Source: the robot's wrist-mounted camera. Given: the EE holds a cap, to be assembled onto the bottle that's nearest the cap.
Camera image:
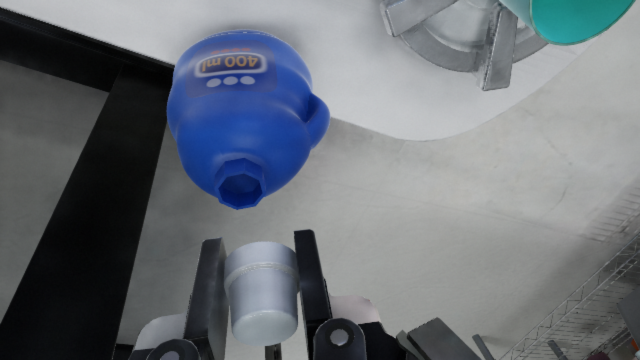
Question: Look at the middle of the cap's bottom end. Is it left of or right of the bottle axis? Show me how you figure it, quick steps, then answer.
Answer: Leading end at (261,265), bottle at (240,191)
Gap along the axis ≈ 33.4 mm
Pushed straight on, it lands at (258,199)
Its miss has a component of 17.2 px right
Scale that way ≈ 2.61 px/mm
Offset = 17.2 / 2.61 = 6.6 mm
So: Right

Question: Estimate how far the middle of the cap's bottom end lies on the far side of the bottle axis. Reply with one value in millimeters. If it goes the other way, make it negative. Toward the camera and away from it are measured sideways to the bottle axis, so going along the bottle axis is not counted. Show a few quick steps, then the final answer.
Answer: Leading end at (261,265), bottle at (240,191)
Gap along the axis ≈ 33.4 mm
Pushed straight on, it lands at (258,199)
Its miss has a component of 8.9 px away from the camera
Scale that way ≈ 1.95 px/mm
Offset = 8.9 / 1.95 = 4.6 mm
So: 4.6
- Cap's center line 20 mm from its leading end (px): (265,319)
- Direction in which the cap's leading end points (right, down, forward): [-0.15, -0.65, 0.75]
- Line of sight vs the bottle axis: 40°
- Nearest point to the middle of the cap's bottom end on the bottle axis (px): (241,257)
